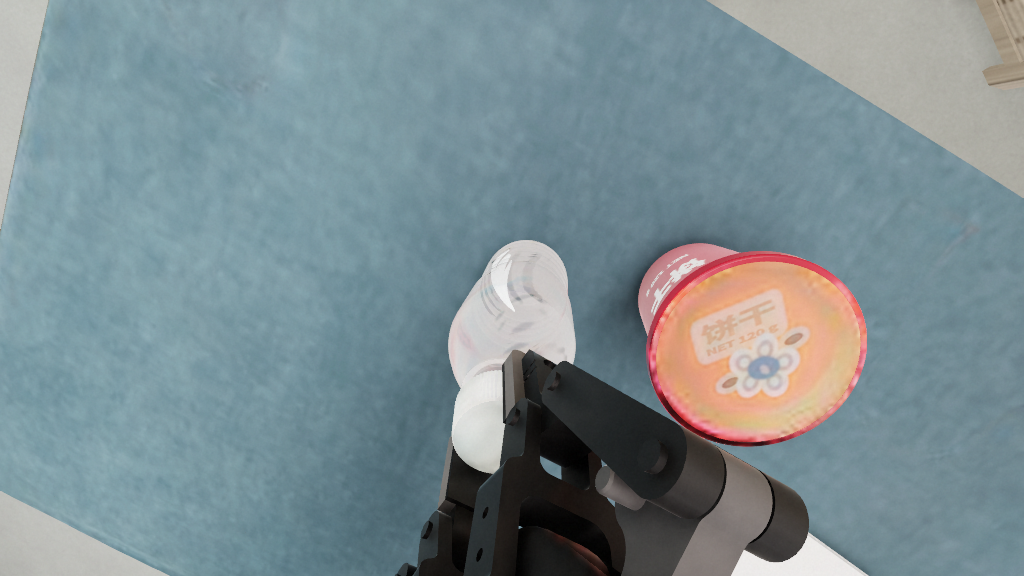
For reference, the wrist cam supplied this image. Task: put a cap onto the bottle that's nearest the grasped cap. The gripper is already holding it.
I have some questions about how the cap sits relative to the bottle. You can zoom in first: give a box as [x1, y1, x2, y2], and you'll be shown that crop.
[460, 340, 610, 490]
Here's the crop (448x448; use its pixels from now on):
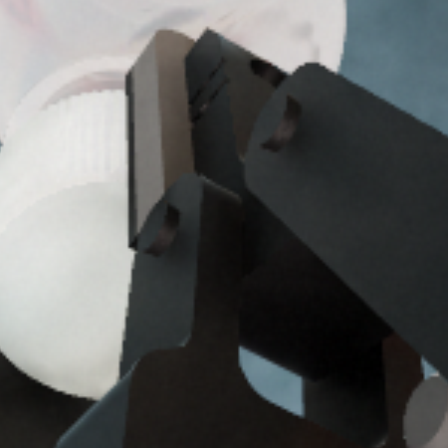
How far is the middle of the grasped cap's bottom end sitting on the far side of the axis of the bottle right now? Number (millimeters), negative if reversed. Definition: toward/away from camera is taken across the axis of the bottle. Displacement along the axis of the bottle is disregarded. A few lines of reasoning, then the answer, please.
Leading end at [116, 200], bottle at [120, 171]
Gap along the axis ≈ 8.3 mm
Pushed straight on, it lands at [123, 168]
Its miss has a component of 3.4 px towards the camera
Scale that way ≈ 6.8 px/mm
Offset = 3.4 / 6.8 = 0.5 mm
=> -0.5
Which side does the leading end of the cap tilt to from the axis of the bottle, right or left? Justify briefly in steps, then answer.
Leading end at [116, 200]
10 mm back along its center line: [116, 252]
If it were straight, that would be at [106, 244]
The difference has a component of 11.0 px right
At about 8.42 px/mm, that's 11.0 / 8.42 = 1.3 mm
Its rear end leans asin(1.3 / 10) = 7° that way, so its leading end points left
=> Left
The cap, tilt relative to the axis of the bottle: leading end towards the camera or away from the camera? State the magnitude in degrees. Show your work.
Leading end at [116, 200]
10 mm back along its center line: [116, 252]
If it were straight, that would be at [106, 244]
The difference has a component of 6.2 px away from the camera
At about 7.4 px/mm, that's 6.2 / 7.4 = 0.8 mm
Its rear end leans asin(0.8 / 10) = 5° that way, so its leading end points towards the camera
=> 5° towards
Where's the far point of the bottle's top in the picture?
[97, 275]
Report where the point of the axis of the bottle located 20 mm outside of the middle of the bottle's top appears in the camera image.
[101, 255]
